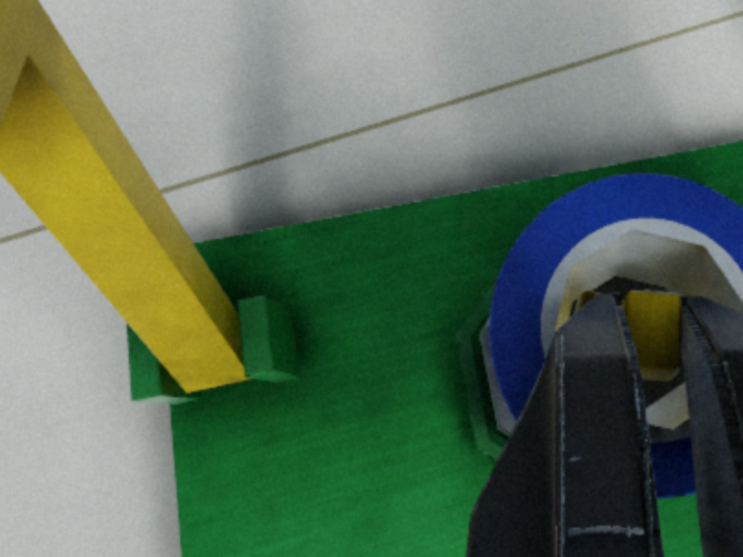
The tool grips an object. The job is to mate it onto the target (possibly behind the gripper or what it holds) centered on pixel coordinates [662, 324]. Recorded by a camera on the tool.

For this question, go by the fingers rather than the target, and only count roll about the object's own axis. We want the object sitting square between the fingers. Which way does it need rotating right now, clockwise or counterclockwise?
It needs rotating counterclockwise, by 6.3°.

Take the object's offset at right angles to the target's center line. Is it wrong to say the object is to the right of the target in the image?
Yes

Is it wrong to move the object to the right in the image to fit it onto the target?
No

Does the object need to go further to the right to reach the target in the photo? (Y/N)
Y

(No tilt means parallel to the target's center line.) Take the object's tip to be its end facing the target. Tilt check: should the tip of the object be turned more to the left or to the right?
left

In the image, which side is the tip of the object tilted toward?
Right

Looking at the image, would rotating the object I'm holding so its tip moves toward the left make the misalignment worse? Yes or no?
No

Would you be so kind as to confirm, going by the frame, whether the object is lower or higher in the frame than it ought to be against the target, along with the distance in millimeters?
Lower, 3.8 mm

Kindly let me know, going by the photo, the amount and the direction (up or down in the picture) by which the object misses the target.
Down, 3.8 mm

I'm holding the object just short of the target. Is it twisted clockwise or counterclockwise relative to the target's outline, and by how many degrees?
Counterclockwise, 2.4 degrees.

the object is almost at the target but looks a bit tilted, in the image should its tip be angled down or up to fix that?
its tip should be angled up.

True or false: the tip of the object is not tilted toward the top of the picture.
True
